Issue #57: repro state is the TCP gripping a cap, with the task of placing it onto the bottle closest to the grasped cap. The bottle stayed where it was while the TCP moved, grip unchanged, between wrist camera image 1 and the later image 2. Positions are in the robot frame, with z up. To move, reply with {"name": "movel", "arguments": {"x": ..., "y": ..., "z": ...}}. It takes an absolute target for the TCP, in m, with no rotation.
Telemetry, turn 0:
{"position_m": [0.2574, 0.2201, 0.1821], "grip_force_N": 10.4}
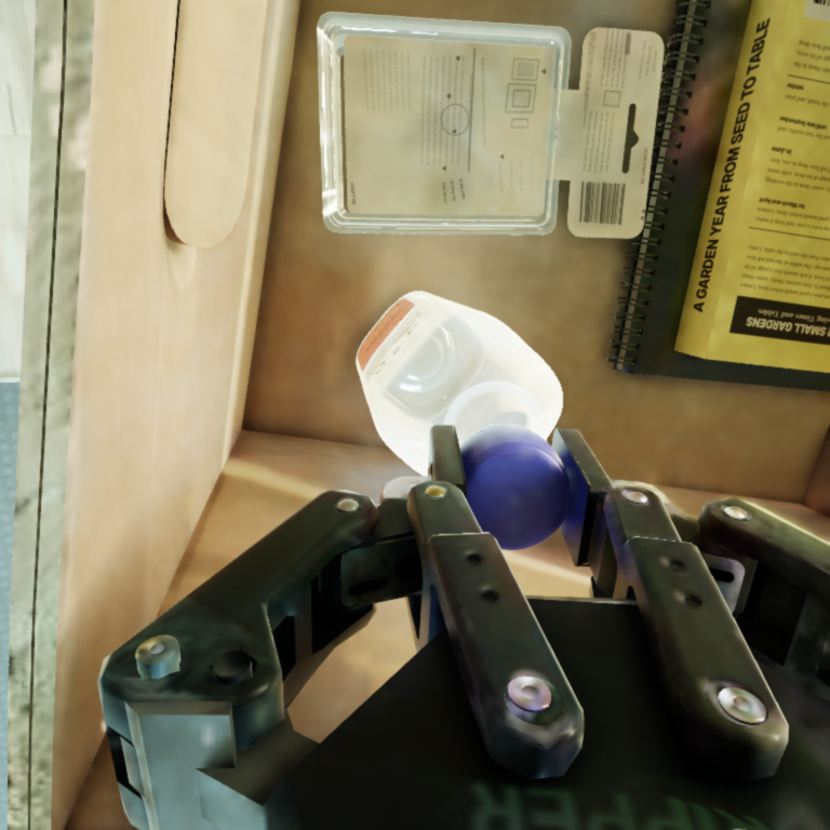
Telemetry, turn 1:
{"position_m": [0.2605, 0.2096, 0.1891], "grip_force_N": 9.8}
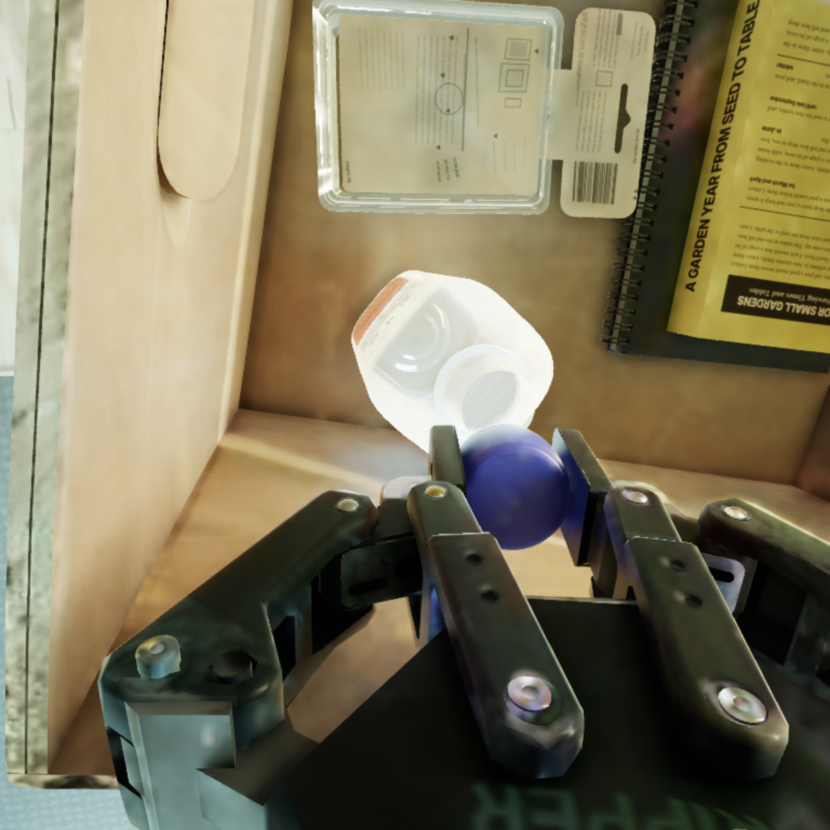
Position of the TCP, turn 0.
[0.2574, 0.2201, 0.1821]
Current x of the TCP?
0.2605
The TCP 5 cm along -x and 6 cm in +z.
{"name": "movel", "arguments": {"x": 0.2105, "y": 0.2096, "z": 0.2491}}
